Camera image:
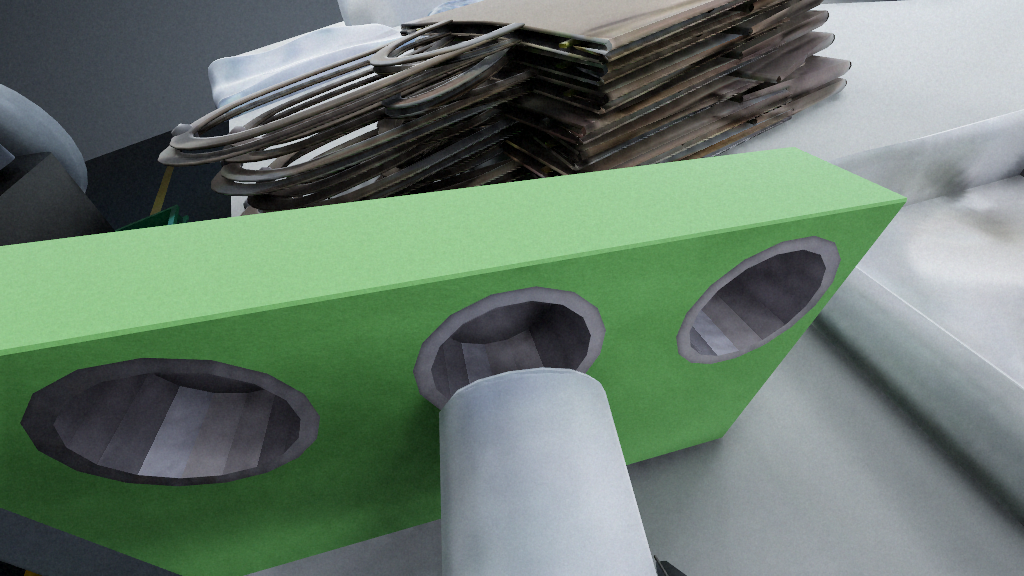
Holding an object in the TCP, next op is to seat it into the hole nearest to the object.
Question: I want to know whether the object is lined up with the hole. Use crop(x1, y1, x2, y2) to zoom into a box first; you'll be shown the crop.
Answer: crop(240, 106, 710, 576)
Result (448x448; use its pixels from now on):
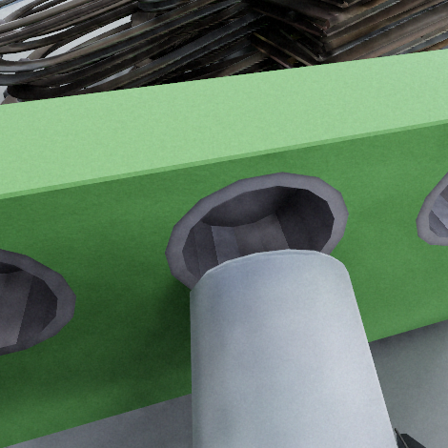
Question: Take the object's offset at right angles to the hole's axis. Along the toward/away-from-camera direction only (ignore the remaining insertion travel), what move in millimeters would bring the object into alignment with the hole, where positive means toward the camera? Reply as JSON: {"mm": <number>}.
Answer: {"mm": 4}
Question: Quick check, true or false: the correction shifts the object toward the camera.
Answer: True
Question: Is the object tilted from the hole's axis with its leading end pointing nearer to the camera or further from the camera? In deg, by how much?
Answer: nearer, 12.5 degrees
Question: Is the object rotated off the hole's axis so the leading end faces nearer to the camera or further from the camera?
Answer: nearer
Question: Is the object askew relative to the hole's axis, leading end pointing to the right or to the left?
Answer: right
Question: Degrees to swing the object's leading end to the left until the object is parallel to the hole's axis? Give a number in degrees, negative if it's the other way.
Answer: +9.2
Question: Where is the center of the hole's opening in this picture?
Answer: [261, 243]
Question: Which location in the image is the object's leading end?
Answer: [268, 276]
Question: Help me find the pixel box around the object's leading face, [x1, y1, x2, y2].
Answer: [194, 246, 342, 299]
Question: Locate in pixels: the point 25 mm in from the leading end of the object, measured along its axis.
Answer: [287, 404]
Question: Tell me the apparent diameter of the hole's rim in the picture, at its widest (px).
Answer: 156 px
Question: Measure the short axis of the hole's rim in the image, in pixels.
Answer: 94 px
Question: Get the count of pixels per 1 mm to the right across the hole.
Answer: 4.2
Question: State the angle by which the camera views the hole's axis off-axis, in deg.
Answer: 54.4 degrees
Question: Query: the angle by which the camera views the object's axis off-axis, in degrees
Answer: 72.4 degrees
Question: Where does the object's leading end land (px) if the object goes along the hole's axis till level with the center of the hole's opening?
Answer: [261, 254]
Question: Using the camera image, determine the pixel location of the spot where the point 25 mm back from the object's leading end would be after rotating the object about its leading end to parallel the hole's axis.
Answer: [306, 395]
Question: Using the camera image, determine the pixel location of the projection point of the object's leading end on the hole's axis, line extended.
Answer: [268, 265]
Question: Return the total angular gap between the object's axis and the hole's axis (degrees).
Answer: 15.5 degrees
